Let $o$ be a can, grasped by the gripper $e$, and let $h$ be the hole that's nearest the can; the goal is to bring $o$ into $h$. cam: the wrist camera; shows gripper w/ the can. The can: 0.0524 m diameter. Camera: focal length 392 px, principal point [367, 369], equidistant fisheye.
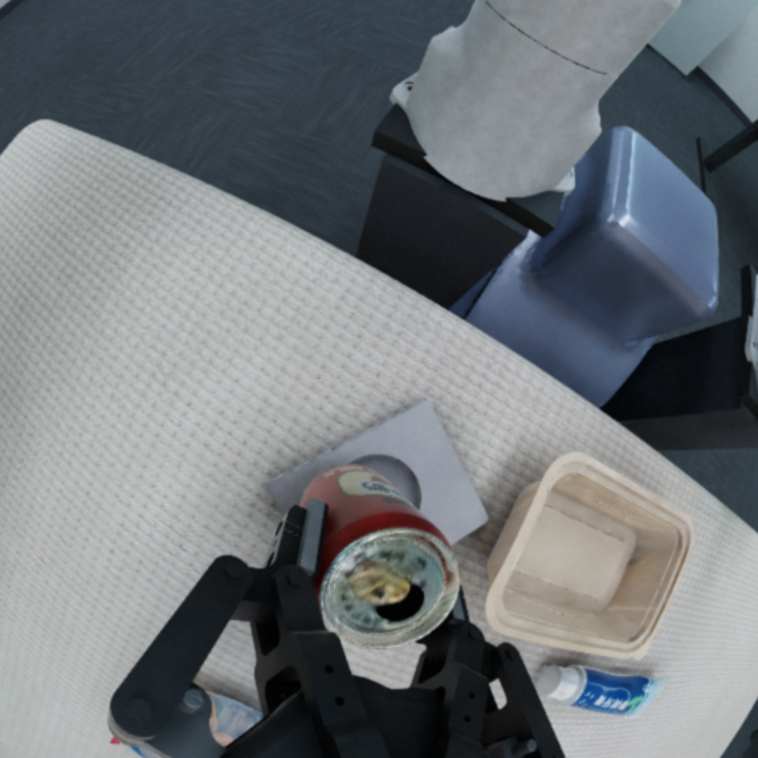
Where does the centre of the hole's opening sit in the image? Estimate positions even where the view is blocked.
[376, 499]
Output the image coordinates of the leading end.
[348, 510]
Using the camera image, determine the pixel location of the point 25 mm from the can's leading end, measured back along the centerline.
[357, 527]
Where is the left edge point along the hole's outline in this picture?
[330, 500]
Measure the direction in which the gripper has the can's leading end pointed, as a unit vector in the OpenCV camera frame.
[-0.21, 0.01, 0.98]
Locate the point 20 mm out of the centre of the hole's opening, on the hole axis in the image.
[382, 505]
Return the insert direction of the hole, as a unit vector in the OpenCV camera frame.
[-0.14, 0.16, 0.98]
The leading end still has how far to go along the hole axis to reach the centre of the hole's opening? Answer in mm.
Hard to tell from nearly end-on: about 16 to 42 mm. A look from the side would settle it.
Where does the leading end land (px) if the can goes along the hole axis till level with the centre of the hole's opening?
[343, 500]
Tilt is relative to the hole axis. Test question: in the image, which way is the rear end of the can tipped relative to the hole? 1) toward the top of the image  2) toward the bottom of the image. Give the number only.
2
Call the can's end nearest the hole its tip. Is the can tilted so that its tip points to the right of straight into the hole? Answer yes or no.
no
